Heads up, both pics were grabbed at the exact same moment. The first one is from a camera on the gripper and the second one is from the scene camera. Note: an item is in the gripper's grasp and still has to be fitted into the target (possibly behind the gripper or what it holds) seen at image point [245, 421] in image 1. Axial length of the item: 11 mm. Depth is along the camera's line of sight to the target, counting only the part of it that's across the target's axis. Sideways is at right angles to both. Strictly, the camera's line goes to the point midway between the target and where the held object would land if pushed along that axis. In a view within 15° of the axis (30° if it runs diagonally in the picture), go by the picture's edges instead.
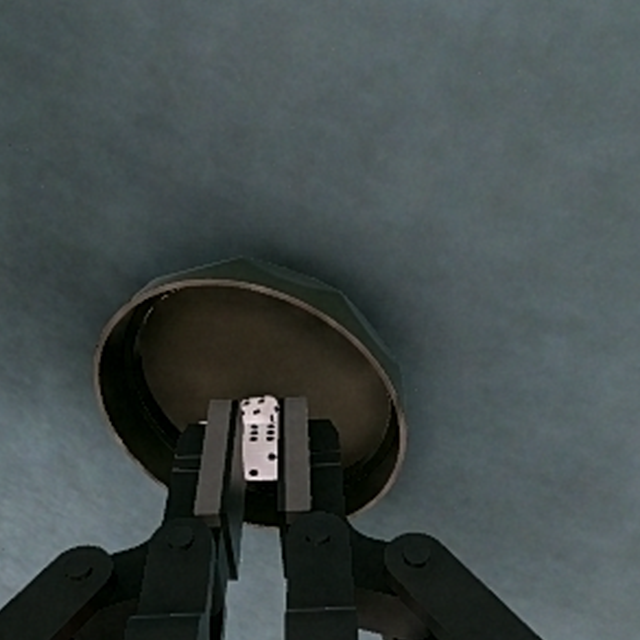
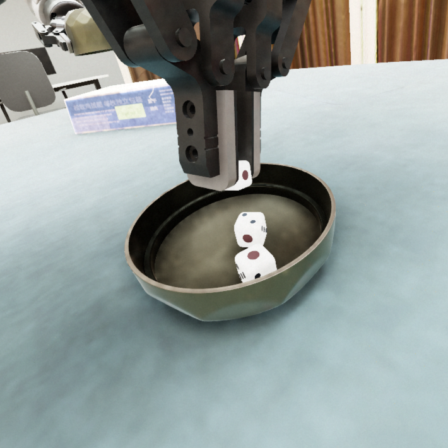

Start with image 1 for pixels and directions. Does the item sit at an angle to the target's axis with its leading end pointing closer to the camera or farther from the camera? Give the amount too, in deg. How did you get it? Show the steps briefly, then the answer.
Leading end at [264, 438]
10 mm back along its center line: [263, 462]
If it were straight, that would be at [252, 465]
The difference has a component of 6.0 px closer to the camera
At about 2.82 px/mm, that's 6.0 / 2.82 = 2.1 mm
Its rear end leans asin(2.1 / 10) = 12° that way, so its leading end points farther from the camera
Answer: Farther, 12°
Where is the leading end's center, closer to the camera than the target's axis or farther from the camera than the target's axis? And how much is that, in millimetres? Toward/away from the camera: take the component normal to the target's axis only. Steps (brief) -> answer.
Image 1: leading end at [264, 438], target at [245, 421]
Image 2: leading end at [236, 188], target at [230, 206]
Let g be the gap along the axis, d the offset away from image 1's camera, and s the offset to the right in image 1
s ≈ 6.0 mm
In image 1 it looks 1.7 mm out along the axis: 0.71 g + 0.7 d - 0.01 s = 1.7
In image 2 it looks 6.8 mm out along the axis: 0.85 g - 0.48 d + 0.21 s = 6.8
Solving: g = 5.0 mm, d = -2.6 mm
Answer: Closer, 2.6 mm
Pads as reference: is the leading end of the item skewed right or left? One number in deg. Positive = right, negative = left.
0
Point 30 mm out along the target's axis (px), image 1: [205, 506]
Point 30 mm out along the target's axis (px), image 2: [213, 138]
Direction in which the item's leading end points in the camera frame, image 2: [0.13, 0.99, 0.11]
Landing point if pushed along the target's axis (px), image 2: [238, 198]
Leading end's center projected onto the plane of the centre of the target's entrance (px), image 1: [270, 425]
